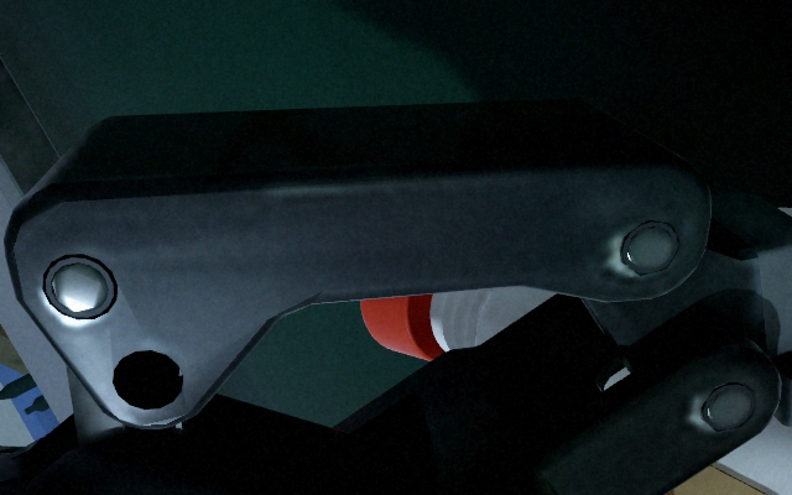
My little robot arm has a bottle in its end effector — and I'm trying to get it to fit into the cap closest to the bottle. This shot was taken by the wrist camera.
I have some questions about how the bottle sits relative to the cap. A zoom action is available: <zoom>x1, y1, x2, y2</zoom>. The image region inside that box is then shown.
<zoom>290, 180, 550, 440</zoom>
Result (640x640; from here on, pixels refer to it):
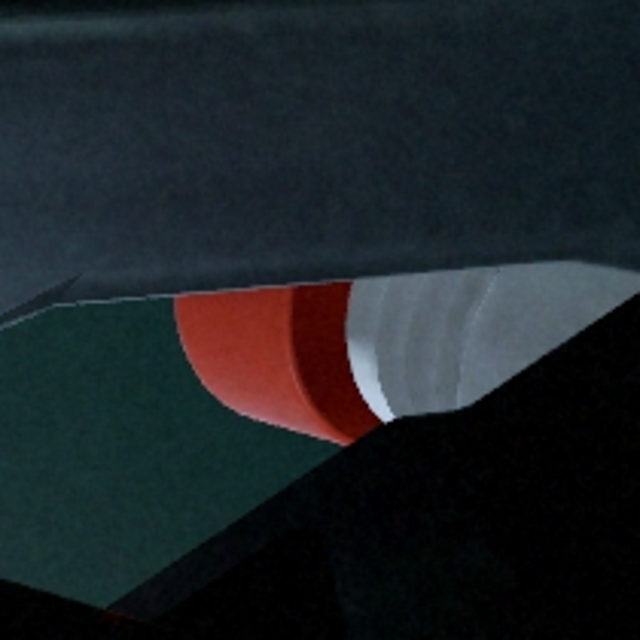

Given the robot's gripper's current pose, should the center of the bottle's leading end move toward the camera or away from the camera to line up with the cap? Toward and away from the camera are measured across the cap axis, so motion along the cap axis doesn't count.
away

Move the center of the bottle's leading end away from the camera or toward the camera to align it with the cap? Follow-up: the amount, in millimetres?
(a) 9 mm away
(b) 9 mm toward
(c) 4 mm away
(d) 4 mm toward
a

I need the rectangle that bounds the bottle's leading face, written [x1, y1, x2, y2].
[336, 169, 547, 427]

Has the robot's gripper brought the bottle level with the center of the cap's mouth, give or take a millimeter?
no

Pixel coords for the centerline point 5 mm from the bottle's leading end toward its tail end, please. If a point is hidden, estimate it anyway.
x=482, y=314

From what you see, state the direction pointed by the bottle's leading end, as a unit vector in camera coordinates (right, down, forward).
[-0.56, -0.21, 0.80]

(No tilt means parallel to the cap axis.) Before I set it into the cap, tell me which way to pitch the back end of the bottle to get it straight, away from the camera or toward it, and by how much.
Away from the camera by 4°

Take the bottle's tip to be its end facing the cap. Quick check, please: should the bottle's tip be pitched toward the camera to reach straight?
Yes

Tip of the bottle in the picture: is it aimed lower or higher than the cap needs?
higher

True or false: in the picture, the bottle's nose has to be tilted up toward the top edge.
False

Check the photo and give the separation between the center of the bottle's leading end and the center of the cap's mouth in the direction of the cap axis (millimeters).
15 mm

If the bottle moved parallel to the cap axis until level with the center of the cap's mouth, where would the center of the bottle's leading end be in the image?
x=330, y=278

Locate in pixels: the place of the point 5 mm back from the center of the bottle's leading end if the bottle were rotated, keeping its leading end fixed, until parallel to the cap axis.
x=486, y=307

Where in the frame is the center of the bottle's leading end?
x=445, y=299
